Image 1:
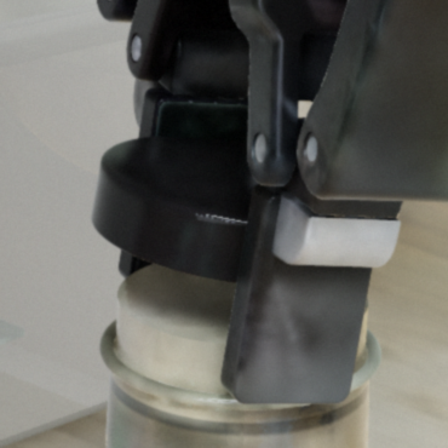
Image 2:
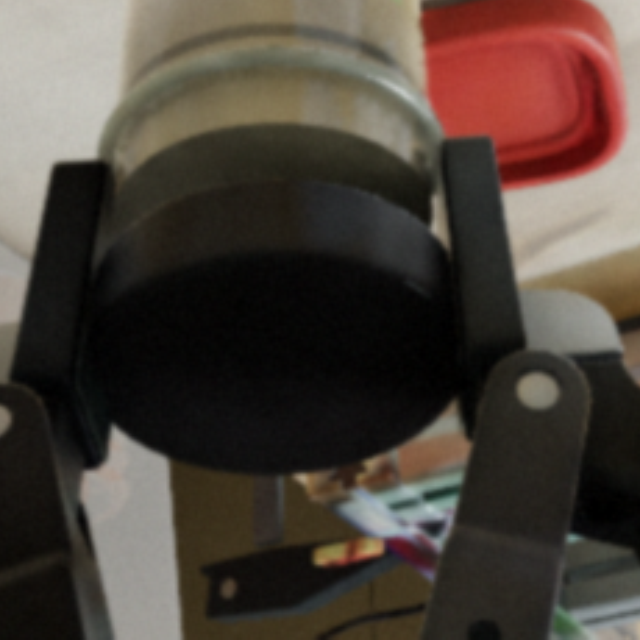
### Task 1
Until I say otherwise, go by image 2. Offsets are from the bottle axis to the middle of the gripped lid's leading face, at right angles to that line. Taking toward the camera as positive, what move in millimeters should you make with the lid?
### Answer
2.9 mm
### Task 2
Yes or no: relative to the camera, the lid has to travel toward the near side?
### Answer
Yes
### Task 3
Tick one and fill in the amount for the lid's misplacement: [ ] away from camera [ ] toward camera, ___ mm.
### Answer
Away from camera, 2.9 mm
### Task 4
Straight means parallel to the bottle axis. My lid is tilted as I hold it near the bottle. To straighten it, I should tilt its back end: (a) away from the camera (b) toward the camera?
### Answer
a
